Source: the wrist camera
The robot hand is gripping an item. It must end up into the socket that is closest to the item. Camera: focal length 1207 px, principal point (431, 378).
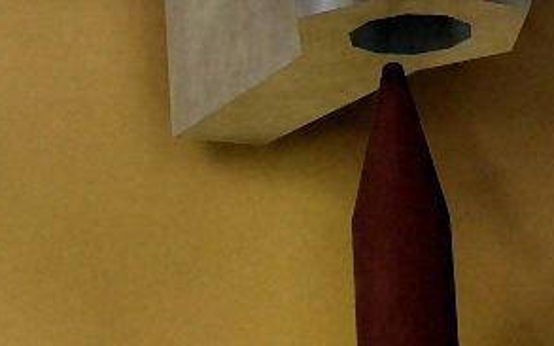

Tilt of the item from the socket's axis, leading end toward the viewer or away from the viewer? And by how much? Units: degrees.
12° away

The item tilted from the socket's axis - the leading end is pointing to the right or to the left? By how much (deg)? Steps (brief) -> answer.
Leading end at (392, 67)
20 mm back along its center line: (403, 253)
If it were straight, that would be at (404, 264)
The difference has a component of 0.4 px to the left
At about 10.14 px/mm, that's 0.4 / 10.14 = 0.0 mm
Its back end leans asin(0.0 / 20) = 0° that way
So: 0°

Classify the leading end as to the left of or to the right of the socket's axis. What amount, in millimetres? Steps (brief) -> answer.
Leading end at (392, 67), socket at (410, 35)
Gap along the axis ≈ 1.7 mm
Pushed straight in, it lands at (391, 51)
Its miss has a component of 19.9 px to the left
Scale that way ≈ 10.09 px/mm
Offset = 19.9 / 10.09 = 2.0 mm
So: 2.0 mm left

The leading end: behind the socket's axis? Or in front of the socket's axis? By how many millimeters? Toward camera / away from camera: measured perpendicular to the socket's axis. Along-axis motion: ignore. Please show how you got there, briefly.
Leading end at (392, 67), socket at (410, 35)
Gap along the axis ≈ 1.7 mm
Pushed straight in, it lands at (391, 51)
Its miss has a component of 14.5 px away from the viewer
Scale that way ≈ 3.2 px/mm
Offset = 14.5 / 3.2 = 4.5 mm
So: 4.5 mm behind
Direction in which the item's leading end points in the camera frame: [-0.06, -0.97, 0.25]
